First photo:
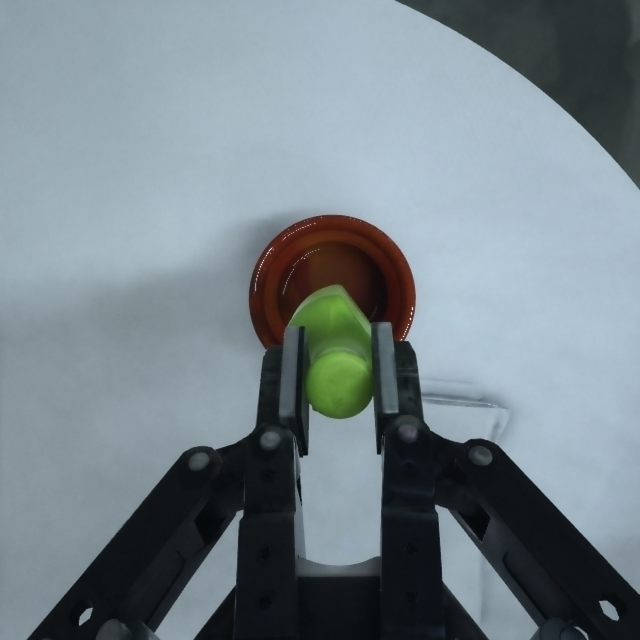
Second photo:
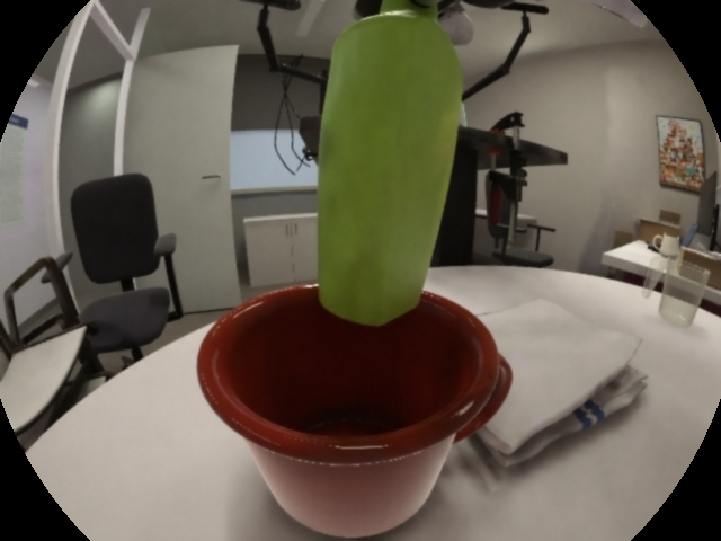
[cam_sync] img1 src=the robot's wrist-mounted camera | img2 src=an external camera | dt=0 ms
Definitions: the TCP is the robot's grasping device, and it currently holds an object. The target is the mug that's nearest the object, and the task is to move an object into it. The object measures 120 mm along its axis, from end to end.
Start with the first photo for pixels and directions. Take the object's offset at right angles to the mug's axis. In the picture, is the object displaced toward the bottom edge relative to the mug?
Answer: Yes
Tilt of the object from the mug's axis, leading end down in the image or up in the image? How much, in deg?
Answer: 7° up
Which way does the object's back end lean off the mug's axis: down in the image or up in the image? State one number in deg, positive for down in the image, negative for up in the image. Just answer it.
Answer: 7
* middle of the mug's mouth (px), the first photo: (331,299)
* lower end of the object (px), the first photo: (338,315)
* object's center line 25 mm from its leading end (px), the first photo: (338,324)
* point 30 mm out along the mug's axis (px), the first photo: (331,300)
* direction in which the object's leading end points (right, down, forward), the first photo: [0.04, -0.18, 0.98]
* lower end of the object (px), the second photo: (370,303)
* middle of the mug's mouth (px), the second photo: (346,327)
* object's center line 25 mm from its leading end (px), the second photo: (382,224)
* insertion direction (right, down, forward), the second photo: [0.00, 0.96, 0.29]
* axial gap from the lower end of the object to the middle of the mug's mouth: 5.6 mm
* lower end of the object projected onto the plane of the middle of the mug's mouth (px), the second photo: (370,319)
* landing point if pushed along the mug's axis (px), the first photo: (338,315)
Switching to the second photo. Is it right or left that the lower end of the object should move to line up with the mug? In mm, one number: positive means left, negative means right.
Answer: 7.4
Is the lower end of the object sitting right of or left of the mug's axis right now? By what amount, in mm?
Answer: 7.4 mm right
